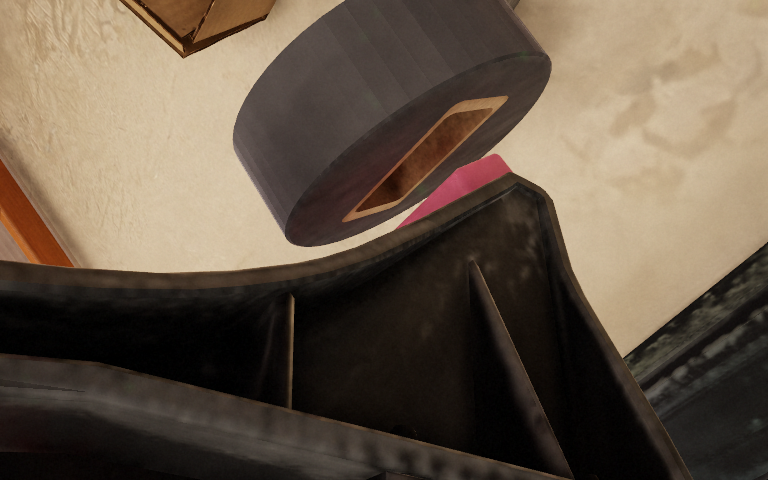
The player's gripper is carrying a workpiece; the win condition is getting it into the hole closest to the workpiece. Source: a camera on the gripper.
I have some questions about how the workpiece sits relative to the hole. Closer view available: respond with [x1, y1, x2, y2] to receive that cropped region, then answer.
[270, 10, 580, 320]
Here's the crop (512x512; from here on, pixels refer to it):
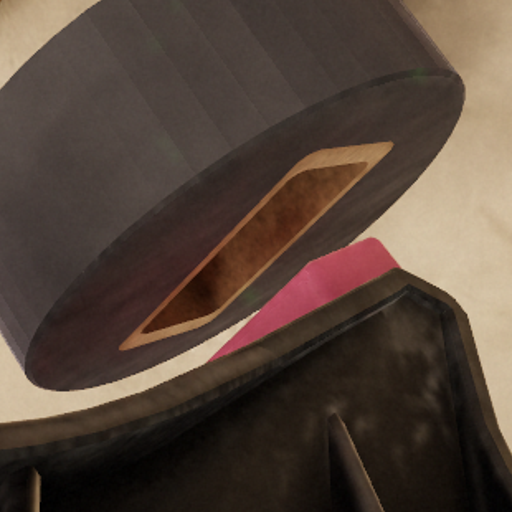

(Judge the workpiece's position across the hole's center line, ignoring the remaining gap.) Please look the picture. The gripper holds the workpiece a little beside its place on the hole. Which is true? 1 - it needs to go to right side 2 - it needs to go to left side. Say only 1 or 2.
1

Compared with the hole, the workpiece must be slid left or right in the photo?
Right

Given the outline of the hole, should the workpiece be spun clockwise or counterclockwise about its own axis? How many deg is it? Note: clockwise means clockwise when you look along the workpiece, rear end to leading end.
3 degrees clockwise

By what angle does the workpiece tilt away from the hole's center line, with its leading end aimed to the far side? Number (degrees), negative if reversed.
-3

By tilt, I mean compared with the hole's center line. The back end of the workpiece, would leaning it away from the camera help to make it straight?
No

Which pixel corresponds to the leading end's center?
(262, 322)

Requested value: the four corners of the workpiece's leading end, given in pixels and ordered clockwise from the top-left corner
(155, 407), (306, 260), (379, 229), (229, 369)

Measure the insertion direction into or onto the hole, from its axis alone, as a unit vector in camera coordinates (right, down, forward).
[-0.53, -0.83, 0.20]

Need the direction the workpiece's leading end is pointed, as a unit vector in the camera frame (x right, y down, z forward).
[-0.57, -0.80, 0.16]

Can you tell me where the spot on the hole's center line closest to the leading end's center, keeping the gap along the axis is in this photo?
(287, 306)

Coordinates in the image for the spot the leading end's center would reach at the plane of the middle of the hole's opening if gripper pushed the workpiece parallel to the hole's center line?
(225, 267)
